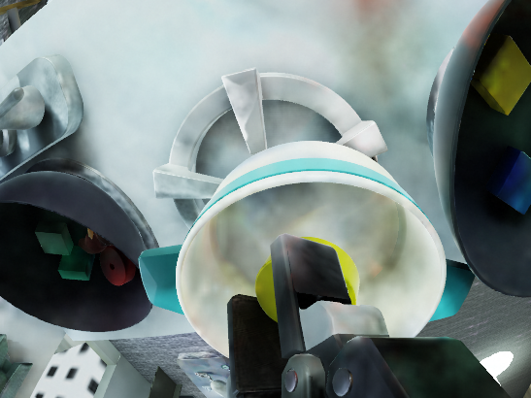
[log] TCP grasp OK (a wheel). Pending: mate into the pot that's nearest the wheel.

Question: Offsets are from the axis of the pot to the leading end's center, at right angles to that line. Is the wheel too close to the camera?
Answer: Yes.

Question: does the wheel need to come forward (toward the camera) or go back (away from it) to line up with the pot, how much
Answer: back, 22 mm

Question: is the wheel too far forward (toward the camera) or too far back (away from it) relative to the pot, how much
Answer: too far forward, 22 mm

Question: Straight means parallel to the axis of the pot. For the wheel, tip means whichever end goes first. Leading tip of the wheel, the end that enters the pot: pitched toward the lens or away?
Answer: Away

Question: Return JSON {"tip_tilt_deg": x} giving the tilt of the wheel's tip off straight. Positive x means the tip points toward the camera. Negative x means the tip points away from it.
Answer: {"tip_tilt_deg": -5}

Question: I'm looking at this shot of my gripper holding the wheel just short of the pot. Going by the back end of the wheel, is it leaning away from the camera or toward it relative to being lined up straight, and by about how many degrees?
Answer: Toward the camera, 5°

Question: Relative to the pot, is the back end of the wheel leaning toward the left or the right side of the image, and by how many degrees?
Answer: Toward the left side, 16 degrees

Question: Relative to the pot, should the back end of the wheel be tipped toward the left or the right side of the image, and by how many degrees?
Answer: Toward the right side, 16 degrees

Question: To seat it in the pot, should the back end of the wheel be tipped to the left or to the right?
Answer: right
